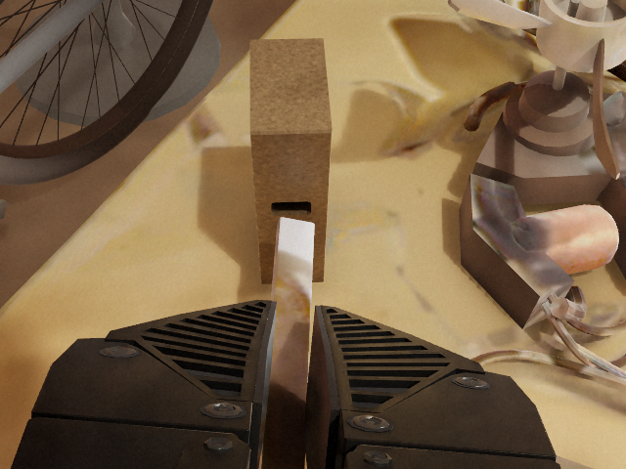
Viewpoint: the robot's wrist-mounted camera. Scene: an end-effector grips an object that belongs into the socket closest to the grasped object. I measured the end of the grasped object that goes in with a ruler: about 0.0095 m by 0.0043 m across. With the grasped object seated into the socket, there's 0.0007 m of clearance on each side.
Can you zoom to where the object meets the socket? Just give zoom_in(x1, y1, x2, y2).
zoom_in(210, 170, 400, 360)
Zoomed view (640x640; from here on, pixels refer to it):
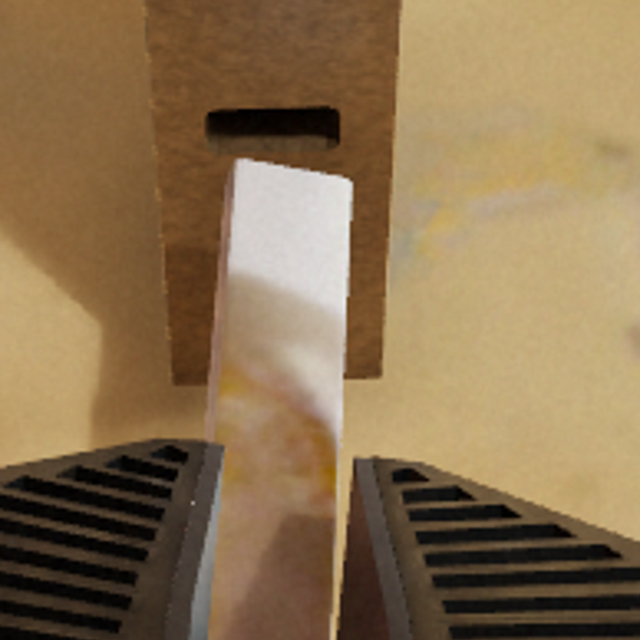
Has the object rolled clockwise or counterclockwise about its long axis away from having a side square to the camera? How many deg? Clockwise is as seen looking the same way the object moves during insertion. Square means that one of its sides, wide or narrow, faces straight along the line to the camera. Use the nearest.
10° clockwise
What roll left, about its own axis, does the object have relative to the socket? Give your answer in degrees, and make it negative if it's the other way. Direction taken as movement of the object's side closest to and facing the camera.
-13
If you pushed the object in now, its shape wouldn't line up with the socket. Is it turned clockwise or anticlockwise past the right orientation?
It's turned clockwise past it.
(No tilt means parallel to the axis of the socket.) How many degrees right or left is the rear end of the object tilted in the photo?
5° left.
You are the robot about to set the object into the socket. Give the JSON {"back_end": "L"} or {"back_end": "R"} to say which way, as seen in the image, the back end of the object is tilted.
{"back_end": "L"}
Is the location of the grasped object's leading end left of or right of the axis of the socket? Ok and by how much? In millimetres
1 mm right
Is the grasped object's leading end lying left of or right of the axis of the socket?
right
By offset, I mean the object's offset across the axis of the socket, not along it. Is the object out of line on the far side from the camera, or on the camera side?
On the camera side, 2 mm.
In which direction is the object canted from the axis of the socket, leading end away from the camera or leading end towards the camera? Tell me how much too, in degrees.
1° away
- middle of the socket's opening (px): (272, 130)
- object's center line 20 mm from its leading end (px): (275, 402)
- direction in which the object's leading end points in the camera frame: [0.03, -0.79, 0.62]
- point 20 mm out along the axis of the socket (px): (282, 340)
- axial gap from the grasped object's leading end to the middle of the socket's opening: 7 mm
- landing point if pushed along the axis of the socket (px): (284, 112)
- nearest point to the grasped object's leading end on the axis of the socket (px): (275, 202)
